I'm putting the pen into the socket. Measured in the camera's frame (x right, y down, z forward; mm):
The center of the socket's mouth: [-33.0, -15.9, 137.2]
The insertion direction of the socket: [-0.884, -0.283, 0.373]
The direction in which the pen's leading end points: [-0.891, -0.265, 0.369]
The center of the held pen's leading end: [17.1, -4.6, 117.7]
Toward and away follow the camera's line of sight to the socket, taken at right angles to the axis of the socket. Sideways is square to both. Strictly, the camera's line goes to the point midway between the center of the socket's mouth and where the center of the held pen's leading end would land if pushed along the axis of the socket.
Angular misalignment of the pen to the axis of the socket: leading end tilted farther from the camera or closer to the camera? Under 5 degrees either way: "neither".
neither
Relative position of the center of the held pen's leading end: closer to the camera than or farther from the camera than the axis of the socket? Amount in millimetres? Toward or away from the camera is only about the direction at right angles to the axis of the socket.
1 mm farther
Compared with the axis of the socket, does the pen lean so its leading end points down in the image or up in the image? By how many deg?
1 degree down
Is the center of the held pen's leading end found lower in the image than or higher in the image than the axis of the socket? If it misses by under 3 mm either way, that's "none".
Higher
